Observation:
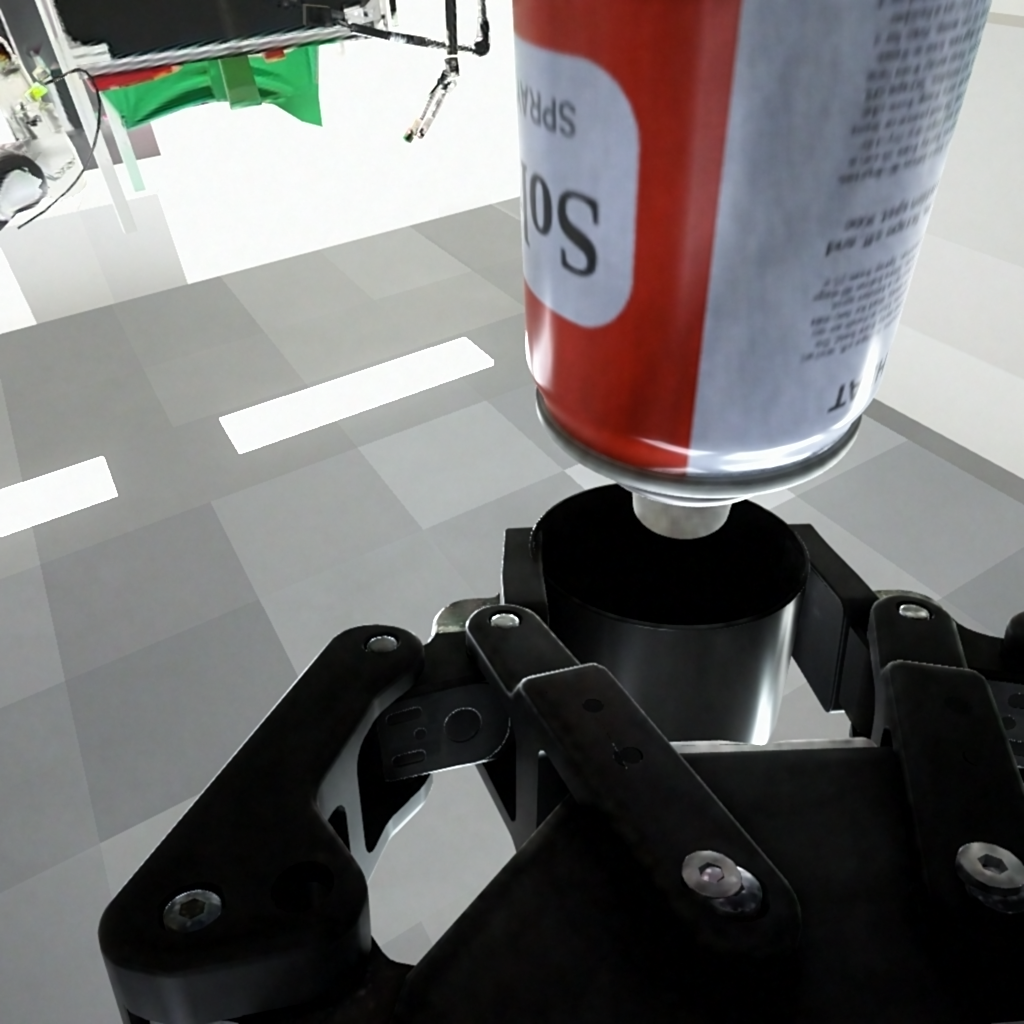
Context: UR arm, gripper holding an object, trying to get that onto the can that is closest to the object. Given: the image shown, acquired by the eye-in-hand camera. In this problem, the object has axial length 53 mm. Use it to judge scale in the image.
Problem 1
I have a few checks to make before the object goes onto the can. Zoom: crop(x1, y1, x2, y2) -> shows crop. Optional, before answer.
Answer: crop(400, 350, 820, 770)
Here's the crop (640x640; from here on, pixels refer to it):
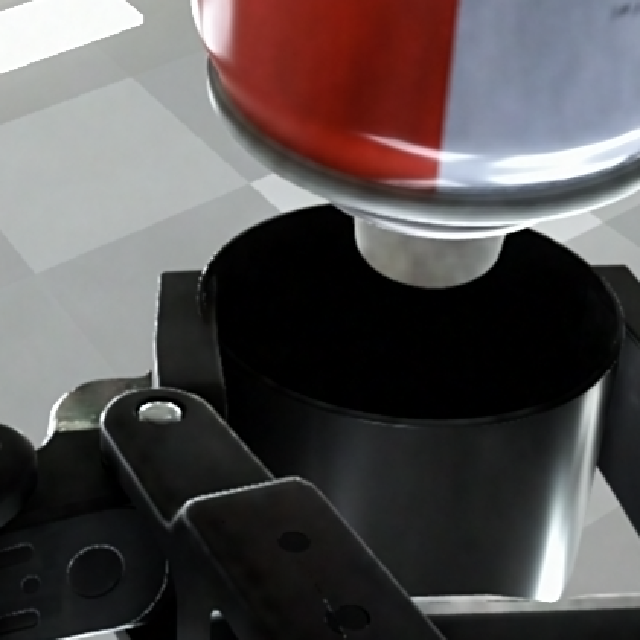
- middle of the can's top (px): [427, 243]
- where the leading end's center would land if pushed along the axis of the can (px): [413, 221]
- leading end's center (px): [405, 294]
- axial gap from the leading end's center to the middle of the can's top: 12.0 mm
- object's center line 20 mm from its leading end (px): [394, 420]

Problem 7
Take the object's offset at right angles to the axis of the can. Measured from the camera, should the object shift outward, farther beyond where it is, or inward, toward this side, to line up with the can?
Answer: Inward

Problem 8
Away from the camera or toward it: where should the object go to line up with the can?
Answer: Toward it

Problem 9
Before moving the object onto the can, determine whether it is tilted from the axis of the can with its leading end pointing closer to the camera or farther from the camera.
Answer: farther

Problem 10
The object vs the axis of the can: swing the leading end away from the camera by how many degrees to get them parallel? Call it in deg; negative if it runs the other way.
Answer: -11
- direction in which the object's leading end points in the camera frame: [-0.02, -0.87, -0.50]
